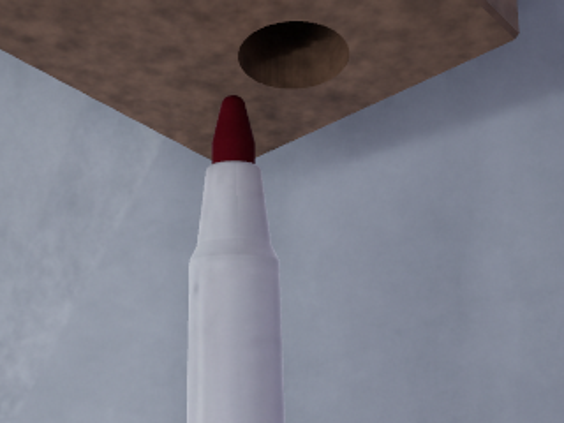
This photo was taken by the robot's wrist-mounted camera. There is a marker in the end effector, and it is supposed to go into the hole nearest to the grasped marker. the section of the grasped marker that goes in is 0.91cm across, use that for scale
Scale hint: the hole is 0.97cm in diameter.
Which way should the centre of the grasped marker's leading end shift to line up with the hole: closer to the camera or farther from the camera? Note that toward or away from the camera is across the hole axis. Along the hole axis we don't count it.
closer
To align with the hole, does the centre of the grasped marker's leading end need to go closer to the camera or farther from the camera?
closer
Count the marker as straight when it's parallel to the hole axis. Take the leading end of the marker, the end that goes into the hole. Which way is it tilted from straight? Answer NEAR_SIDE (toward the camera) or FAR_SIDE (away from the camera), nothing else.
NEAR_SIDE
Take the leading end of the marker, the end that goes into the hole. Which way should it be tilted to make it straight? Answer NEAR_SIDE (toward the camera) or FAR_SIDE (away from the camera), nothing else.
FAR_SIDE
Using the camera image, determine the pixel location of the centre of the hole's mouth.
[293, 57]
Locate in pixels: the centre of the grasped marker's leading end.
[232, 96]
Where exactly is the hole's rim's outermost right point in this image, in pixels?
[349, 56]
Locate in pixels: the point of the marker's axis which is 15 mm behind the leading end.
[234, 266]
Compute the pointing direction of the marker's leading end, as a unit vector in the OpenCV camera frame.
[-0.01, -1.00, -0.01]
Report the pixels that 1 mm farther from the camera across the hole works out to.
7.0
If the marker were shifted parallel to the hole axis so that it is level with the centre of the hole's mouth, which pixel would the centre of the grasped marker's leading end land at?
[233, 68]
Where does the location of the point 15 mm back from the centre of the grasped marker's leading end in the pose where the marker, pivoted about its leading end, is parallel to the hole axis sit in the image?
[231, 254]
